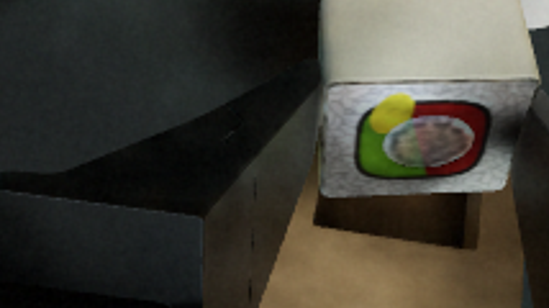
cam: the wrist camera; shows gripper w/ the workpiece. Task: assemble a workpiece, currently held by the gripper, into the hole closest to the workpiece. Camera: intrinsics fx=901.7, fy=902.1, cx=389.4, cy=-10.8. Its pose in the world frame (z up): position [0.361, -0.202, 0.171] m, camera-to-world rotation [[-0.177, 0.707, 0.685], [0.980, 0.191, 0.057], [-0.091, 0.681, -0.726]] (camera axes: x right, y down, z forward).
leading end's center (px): (407, 149)
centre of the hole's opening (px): (400, 190)
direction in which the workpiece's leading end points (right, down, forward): [-0.07, 0.69, 0.72]
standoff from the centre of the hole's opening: 32 mm
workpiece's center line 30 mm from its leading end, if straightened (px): (428, 89)
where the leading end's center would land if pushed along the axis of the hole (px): (390, 197)
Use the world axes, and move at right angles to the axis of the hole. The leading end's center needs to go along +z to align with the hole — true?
no
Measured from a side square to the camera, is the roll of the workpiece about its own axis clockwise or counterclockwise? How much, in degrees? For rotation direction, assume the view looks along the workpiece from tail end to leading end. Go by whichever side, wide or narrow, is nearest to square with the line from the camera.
counterclockwise, 13 deg
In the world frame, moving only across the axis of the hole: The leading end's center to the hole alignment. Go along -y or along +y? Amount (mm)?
+y, 2 mm
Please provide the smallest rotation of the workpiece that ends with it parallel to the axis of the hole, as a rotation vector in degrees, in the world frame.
[-1, 13, -3]
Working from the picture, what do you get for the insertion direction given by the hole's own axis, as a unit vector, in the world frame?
[0.96, 0.04, -0.27]
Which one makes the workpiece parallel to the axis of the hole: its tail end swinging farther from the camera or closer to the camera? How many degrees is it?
closer, 12 deg
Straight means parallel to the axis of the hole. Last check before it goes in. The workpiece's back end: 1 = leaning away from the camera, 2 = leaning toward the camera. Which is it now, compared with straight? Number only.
1
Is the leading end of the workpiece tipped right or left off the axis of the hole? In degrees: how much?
right, 6 deg
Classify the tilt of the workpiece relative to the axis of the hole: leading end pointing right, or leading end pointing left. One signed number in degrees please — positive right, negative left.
+6
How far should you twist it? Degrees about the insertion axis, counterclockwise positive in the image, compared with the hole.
-11
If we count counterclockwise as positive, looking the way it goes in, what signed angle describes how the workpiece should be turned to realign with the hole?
-11°
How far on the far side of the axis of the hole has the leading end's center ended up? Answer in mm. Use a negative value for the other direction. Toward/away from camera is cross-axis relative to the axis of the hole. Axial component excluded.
-3
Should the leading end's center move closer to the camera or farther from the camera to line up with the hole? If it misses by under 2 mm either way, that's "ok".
farther
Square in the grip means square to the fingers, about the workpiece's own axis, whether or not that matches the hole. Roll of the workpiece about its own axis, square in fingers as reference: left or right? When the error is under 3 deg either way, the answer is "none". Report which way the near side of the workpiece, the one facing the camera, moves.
right
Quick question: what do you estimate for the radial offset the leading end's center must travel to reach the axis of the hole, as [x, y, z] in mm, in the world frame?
[-0.7, 2.2, -2.1]
